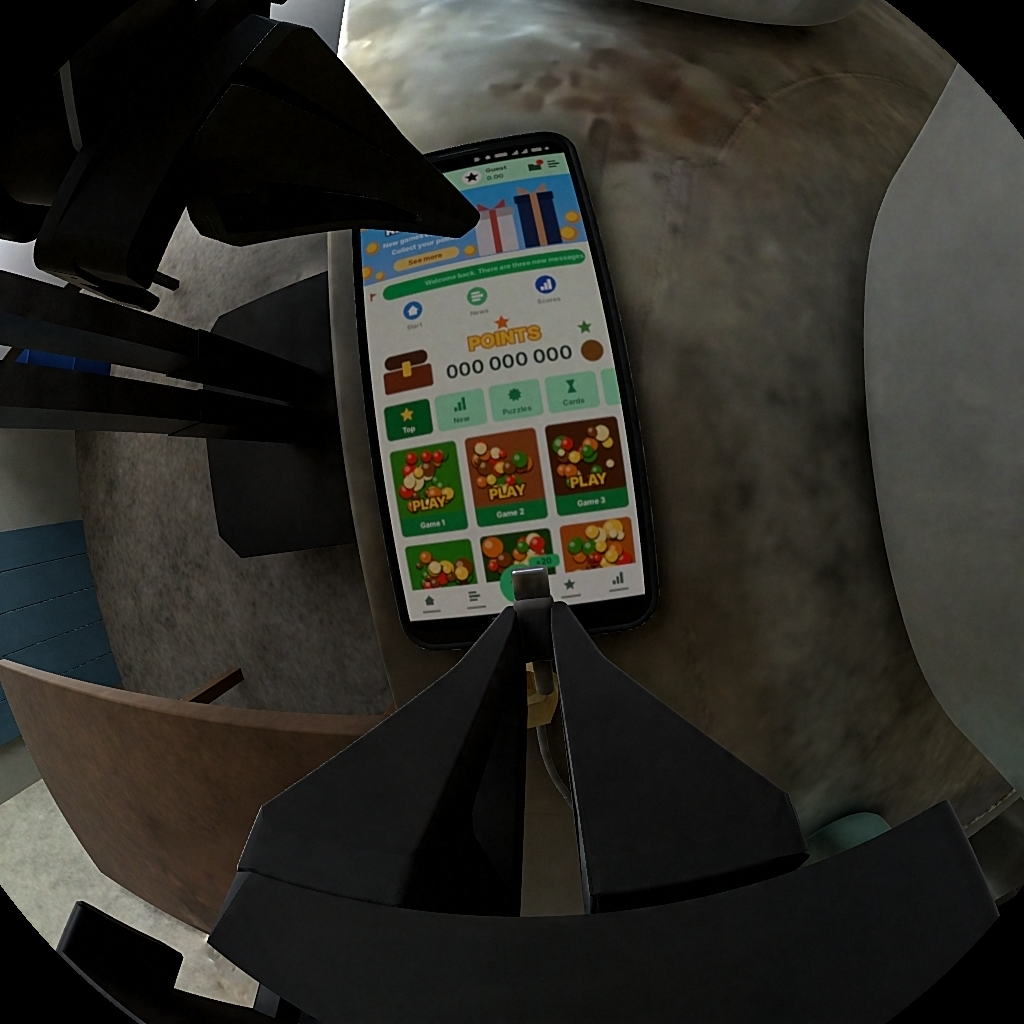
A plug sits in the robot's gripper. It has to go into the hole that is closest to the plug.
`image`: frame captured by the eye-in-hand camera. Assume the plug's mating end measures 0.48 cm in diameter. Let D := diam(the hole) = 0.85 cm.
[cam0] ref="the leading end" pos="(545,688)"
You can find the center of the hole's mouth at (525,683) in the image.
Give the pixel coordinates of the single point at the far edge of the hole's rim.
(521,671)
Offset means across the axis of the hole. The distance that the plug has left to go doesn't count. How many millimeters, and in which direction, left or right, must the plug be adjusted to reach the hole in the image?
4.8 mm, left
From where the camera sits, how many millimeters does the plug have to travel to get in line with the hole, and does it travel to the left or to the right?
4.8 mm, to the left
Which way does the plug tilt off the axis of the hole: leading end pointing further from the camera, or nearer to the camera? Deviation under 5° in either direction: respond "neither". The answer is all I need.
nearer
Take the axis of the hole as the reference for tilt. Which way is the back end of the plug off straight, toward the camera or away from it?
Away from the camera, by 13.8°.
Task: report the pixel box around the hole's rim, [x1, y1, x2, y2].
[509, 671, 540, 697]
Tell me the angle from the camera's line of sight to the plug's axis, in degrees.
44.8°
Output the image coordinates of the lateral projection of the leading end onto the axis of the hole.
(523,679)
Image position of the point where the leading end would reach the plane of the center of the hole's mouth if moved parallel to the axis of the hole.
(546,693)
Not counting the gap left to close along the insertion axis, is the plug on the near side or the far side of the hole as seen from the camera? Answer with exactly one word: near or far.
near
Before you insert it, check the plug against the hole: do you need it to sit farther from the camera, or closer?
Farther
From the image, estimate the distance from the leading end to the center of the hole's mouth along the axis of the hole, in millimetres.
2.2 mm
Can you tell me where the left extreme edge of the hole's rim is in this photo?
(510,688)
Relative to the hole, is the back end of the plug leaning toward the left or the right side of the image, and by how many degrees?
Toward the right side, 5.1 degrees
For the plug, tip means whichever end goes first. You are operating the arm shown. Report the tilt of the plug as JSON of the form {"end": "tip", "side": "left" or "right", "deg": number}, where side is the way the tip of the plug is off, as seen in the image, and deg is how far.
{"end": "tip", "side": "left", "deg": 5.1}
